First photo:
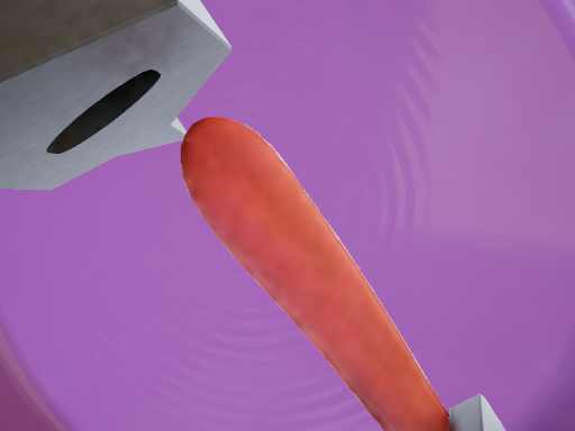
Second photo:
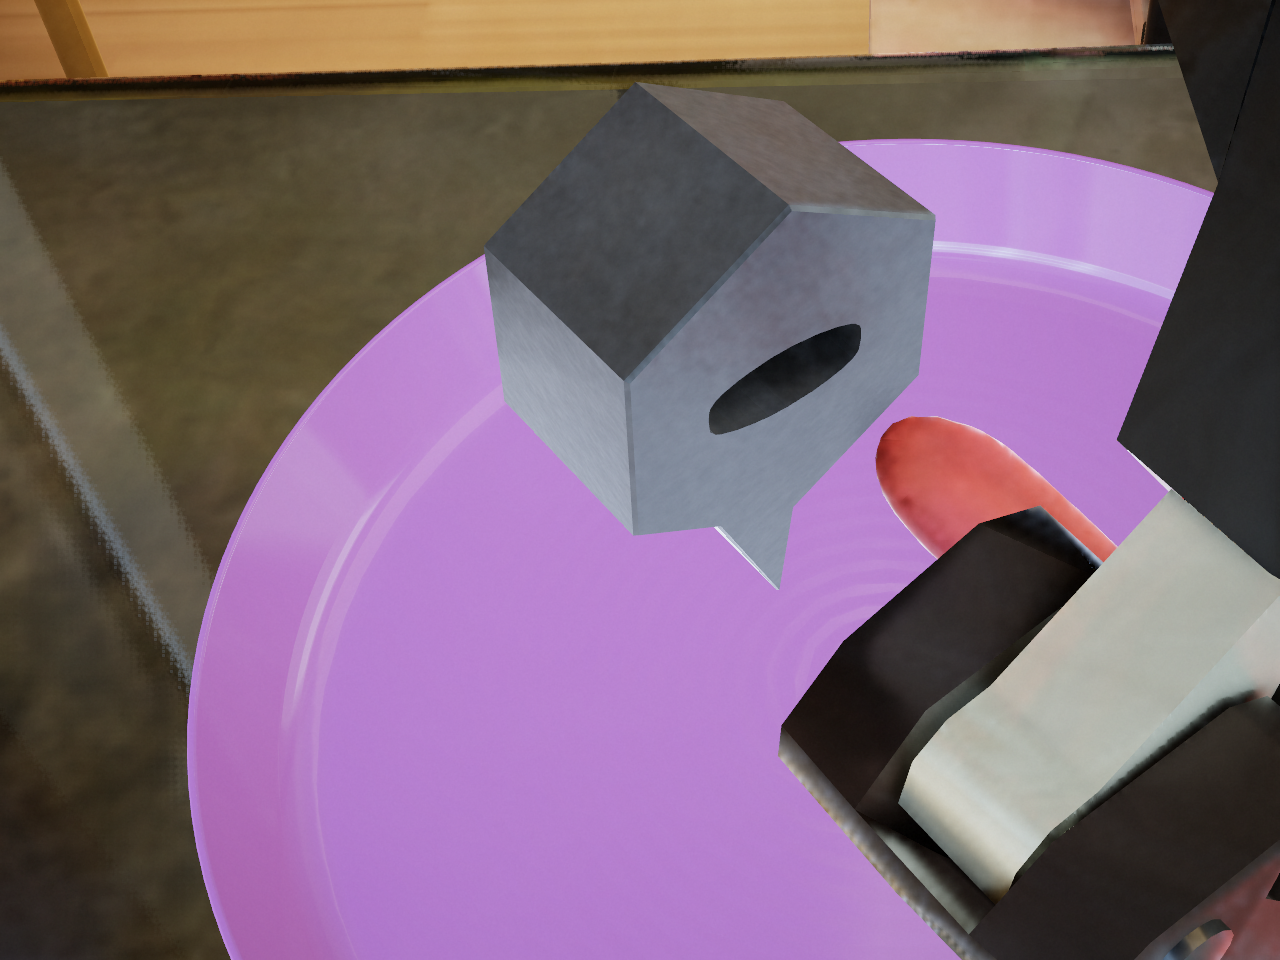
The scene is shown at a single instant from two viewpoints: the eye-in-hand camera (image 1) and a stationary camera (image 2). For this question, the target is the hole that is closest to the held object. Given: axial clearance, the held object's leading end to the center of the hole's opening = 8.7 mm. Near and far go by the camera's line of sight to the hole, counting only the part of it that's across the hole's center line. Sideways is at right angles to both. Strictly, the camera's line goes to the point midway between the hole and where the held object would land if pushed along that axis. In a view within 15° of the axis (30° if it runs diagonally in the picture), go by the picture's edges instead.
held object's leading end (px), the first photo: [195, 122]
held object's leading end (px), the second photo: [893, 424]
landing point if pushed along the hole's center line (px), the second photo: [850, 387]
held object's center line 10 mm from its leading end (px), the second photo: [944, 474]
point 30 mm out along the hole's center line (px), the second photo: [946, 520]
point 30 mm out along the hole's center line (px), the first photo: [194, 253]
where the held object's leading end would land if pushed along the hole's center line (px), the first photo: [170, 84]
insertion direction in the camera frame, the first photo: [-0.55, -0.83, 0.09]
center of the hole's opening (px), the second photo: [786, 379]
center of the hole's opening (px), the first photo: [103, 113]
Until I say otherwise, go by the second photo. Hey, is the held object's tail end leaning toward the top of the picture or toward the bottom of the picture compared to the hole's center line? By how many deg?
down, 3 deg
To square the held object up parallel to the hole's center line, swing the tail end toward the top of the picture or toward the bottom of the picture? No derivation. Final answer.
up
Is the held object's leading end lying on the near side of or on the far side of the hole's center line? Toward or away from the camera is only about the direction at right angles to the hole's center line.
far side
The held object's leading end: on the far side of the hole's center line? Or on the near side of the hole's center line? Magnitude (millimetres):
far side, 13 mm
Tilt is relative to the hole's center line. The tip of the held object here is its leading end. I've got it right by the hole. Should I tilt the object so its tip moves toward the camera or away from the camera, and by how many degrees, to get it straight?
Tip away from the camera, 5°
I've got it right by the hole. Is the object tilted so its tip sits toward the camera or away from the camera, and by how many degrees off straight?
Tip toward the camera, 5°
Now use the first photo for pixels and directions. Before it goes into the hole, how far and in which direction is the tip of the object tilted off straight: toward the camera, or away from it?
5° toward the camera
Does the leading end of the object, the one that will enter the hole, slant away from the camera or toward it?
toward
